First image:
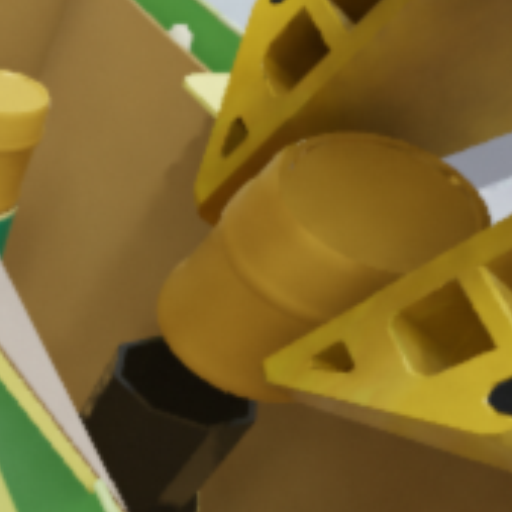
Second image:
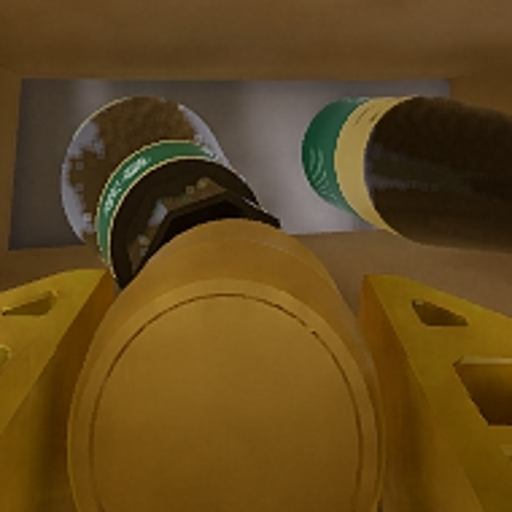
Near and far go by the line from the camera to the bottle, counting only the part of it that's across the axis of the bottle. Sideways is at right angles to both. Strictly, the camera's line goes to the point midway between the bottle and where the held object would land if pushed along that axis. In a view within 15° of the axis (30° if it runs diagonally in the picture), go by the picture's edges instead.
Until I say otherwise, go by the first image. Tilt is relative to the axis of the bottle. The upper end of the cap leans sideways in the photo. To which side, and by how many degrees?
Right, 8°

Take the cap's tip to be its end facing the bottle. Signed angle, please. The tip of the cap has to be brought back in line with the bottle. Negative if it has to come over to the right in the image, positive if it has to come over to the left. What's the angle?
-8°

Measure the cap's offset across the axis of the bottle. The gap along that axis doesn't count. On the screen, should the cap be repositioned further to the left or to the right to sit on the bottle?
It should be repositioned further to the left.

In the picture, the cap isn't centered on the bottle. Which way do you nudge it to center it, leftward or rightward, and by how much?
Leftward, 3.7 mm

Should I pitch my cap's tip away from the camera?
No.

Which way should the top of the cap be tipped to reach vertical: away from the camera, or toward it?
away
